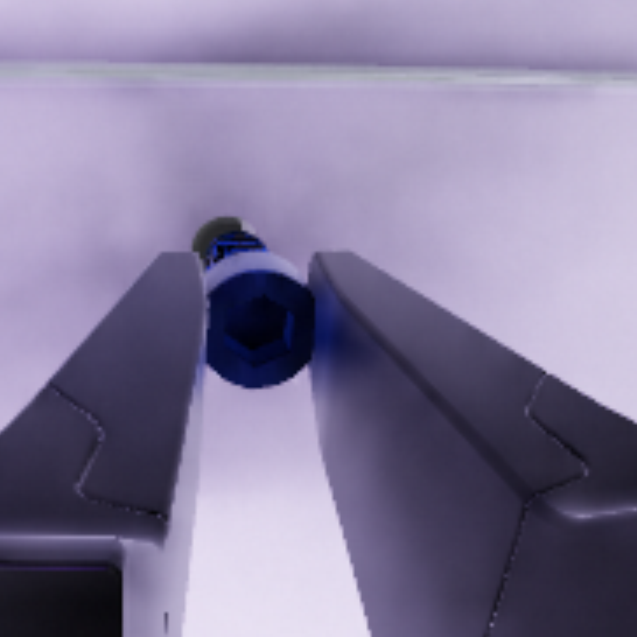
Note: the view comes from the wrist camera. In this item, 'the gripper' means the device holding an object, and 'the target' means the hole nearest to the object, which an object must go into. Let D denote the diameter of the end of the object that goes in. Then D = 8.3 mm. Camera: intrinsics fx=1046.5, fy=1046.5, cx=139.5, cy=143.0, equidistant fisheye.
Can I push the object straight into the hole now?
No. Tilt the object's rear end 6° to the right, pivoting on its leading end. Then push it straight in.
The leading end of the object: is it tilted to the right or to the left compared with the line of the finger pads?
Right
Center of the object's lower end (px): (236, 261)
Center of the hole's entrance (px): (226, 250)
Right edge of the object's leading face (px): (269, 261)
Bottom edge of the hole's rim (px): (225, 283)
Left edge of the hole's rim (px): (192, 251)
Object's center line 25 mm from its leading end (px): (252, 321)
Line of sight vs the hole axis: 15°
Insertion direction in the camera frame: [-0.08, -0.11, 0.99]
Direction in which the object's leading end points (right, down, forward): [0.02, -0.14, 0.99]
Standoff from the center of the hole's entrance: 5.8 mm
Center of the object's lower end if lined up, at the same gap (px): (233, 260)
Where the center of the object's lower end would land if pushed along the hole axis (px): (229, 251)
